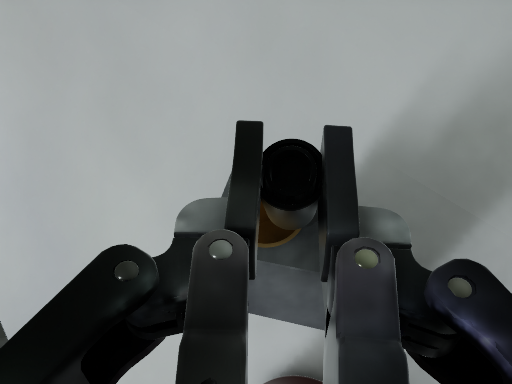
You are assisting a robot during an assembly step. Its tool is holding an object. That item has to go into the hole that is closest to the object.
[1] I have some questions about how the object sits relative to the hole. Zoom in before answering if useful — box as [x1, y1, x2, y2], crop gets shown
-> [170, 60, 400, 290]
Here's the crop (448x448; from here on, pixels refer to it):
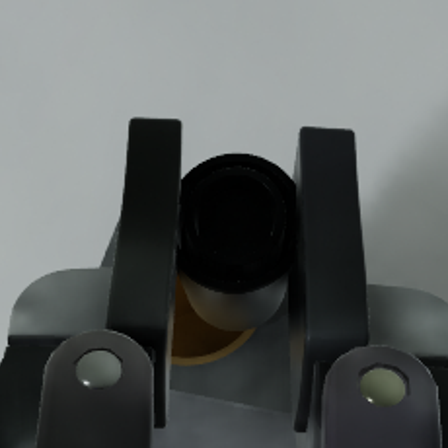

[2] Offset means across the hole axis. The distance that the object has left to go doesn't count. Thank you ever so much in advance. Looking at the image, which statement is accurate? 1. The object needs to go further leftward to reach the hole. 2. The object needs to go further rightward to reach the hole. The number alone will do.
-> 1

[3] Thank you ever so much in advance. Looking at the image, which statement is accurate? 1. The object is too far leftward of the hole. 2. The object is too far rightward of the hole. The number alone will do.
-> 2

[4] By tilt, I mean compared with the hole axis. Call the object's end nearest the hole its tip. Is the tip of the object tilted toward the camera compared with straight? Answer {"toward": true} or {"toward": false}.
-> {"toward": false}

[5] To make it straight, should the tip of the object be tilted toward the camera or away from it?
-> The tip should be tilted 20.2° toward the camera.

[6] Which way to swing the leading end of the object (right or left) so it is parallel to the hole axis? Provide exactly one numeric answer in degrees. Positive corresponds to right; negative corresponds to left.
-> +1.9

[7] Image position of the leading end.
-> (235,281)

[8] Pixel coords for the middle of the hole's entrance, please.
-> (192,299)

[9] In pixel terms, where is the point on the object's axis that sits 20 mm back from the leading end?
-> (236,245)

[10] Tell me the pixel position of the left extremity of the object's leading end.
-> (184,290)

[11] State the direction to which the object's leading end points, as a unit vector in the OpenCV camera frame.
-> [0.06, 0.29, 0.96]

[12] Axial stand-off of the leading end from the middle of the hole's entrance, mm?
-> 3.5 mm

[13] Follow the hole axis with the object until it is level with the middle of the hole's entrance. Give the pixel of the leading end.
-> (237,293)
